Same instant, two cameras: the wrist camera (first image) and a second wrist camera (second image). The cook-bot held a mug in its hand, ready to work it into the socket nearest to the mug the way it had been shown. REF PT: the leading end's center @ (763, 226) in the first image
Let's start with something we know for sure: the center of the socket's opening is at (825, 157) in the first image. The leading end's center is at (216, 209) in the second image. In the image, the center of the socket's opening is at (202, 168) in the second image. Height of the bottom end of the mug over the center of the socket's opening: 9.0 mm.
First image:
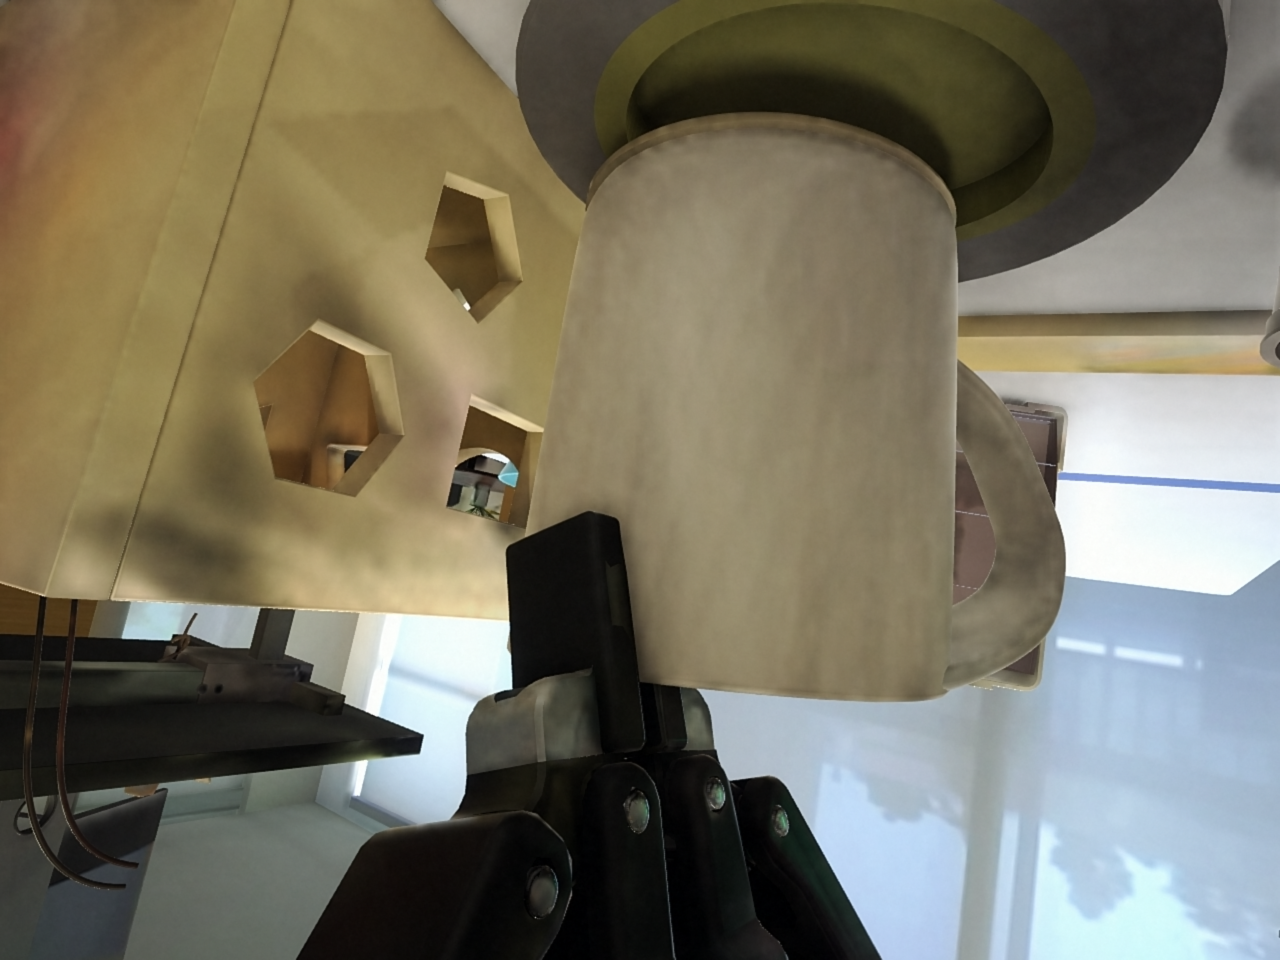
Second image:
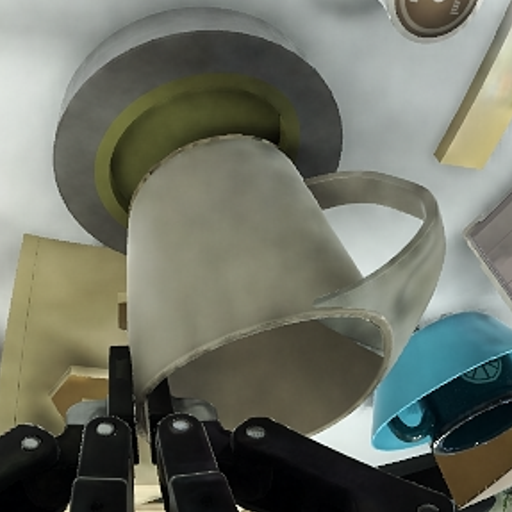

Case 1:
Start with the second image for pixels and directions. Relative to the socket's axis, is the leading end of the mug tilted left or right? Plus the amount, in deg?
Left, 1.1 degrees
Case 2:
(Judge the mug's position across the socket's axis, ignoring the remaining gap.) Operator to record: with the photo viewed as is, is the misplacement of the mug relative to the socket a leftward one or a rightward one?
Rightward
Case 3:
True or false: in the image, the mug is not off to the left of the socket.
True
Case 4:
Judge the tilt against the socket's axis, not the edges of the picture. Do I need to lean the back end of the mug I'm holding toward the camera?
No.
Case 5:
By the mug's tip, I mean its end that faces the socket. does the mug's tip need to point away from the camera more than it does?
no
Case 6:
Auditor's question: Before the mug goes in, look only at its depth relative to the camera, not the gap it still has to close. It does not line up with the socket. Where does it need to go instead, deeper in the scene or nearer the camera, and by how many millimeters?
Nearer the camera, 18.4 mm
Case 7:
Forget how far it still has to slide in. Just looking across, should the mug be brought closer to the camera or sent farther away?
closer
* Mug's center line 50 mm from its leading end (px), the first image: (742, 430)
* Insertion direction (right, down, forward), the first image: [0.18, -0.97, 0.15]
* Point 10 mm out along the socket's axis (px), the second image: (205, 182)
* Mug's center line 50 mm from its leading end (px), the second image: (238, 288)
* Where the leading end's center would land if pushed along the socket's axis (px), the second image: (213, 197)
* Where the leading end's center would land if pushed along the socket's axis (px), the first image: (769, 191)
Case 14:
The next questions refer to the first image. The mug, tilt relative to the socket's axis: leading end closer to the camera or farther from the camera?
Farther
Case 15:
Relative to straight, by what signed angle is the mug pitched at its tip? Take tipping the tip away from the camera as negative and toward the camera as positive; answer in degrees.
-1.9°
